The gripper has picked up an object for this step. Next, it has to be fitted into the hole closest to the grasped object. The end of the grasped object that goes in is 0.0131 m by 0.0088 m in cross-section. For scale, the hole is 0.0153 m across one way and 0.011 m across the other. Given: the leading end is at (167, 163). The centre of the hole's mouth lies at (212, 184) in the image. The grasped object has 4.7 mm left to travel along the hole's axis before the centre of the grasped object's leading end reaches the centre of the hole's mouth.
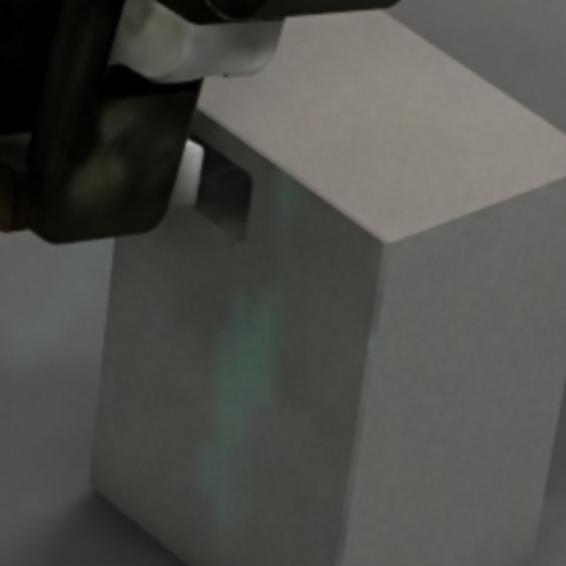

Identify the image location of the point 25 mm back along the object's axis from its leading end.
(21, 181)
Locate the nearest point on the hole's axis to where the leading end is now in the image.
(185, 194)
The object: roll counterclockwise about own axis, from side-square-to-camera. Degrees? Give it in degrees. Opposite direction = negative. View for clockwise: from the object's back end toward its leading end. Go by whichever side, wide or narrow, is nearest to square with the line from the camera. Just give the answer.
-23
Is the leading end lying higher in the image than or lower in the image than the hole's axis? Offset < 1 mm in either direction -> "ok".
higher
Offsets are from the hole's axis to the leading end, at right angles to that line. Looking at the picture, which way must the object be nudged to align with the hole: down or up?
Down
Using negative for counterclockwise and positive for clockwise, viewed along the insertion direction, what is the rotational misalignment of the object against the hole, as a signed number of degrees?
-10°
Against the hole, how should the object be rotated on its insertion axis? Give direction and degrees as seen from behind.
Clockwise 10°
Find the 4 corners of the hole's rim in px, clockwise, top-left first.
(180, 123), (253, 176), (244, 245), (172, 192)
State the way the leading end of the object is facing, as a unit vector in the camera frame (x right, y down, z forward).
[0.66, -0.12, 0.74]
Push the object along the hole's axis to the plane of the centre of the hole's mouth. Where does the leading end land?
(194, 153)
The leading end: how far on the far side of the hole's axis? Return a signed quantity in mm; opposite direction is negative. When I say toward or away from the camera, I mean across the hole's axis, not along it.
1.6
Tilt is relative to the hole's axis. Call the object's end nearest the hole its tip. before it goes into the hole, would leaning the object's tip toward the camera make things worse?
no
